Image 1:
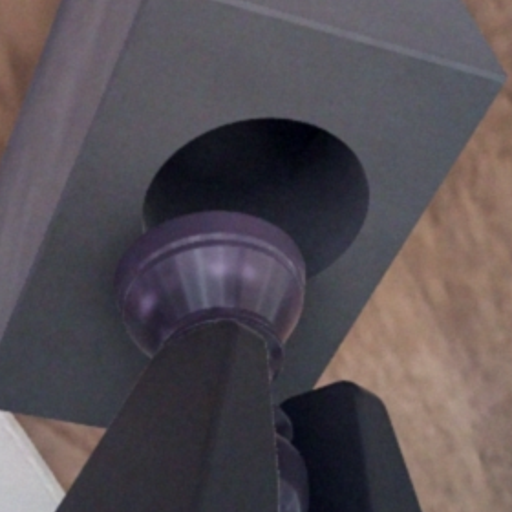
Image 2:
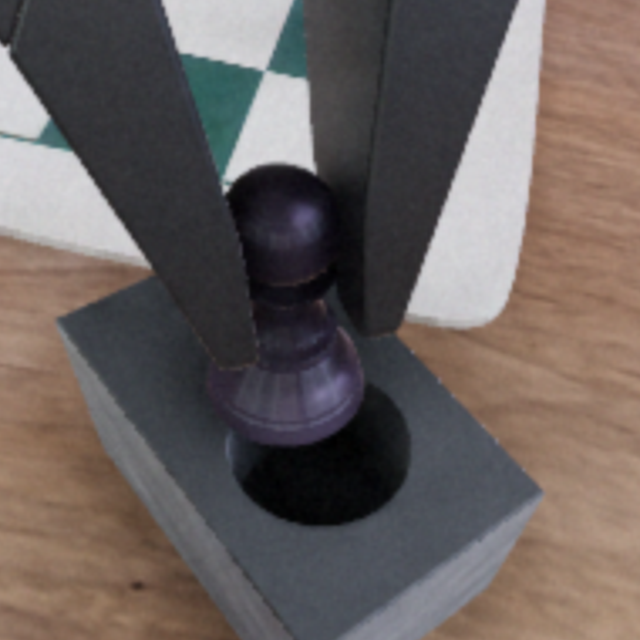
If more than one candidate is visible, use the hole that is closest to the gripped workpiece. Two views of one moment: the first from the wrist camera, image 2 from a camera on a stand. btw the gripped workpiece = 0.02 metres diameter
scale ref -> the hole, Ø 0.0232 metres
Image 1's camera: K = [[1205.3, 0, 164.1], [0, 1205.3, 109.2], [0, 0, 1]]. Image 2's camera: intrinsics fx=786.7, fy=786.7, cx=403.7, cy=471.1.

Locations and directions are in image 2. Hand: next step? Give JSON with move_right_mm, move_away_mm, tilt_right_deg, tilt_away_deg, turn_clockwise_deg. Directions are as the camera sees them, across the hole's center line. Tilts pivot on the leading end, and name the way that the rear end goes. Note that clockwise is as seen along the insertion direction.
{"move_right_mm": 4.6, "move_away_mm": -8.4, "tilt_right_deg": 1, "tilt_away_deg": -3, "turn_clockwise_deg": 0}
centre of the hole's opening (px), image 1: (256, 211)
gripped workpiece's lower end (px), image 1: (209, 280)
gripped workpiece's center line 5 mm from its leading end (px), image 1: (214, 316)
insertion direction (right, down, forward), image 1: [-0.10, -0.57, 0.81]
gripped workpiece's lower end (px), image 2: (286, 383)
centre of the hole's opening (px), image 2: (320, 443)
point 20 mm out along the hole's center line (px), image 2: (328, 342)
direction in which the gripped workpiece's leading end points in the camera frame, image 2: [-0.10, 0.53, 0.84]
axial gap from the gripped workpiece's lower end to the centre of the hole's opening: 0.8 mm
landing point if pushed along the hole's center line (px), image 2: (286, 386)
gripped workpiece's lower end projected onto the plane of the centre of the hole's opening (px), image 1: (208, 275)
